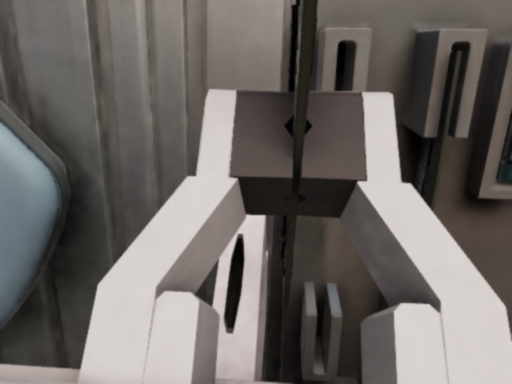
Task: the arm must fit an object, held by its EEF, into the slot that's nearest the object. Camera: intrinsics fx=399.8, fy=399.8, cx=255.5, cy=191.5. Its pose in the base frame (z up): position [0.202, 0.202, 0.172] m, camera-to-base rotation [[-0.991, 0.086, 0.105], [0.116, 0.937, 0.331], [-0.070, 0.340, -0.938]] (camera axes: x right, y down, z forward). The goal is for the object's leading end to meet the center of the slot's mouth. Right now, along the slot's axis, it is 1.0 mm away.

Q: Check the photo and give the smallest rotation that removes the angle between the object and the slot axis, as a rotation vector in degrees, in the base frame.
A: [2, 0, 0]

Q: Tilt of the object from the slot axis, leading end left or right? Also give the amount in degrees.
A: 0 degrees

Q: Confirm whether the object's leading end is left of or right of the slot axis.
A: Right

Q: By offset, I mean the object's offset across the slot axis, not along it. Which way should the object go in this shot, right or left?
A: It should go left.

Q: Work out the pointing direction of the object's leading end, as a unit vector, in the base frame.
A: [0.11, 0.82, -0.56]

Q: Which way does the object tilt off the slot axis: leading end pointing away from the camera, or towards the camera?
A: Away

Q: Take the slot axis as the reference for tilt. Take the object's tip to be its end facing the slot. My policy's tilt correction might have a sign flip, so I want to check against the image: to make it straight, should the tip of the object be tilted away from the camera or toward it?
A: The tip should be tilted toward the camera.

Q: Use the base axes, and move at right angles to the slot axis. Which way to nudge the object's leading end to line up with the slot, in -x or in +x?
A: +x

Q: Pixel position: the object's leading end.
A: (285,273)

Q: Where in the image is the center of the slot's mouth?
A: (235,279)

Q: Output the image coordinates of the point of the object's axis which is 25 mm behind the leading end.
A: (288,234)

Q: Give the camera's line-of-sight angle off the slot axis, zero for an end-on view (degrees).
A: 26

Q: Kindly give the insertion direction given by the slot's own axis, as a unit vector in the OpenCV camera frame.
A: [0.03, 0.62, 0.79]

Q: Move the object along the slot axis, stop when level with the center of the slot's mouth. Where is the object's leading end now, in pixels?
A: (285,274)

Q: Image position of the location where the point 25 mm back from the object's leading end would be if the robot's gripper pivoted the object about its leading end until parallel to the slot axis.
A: (288,232)
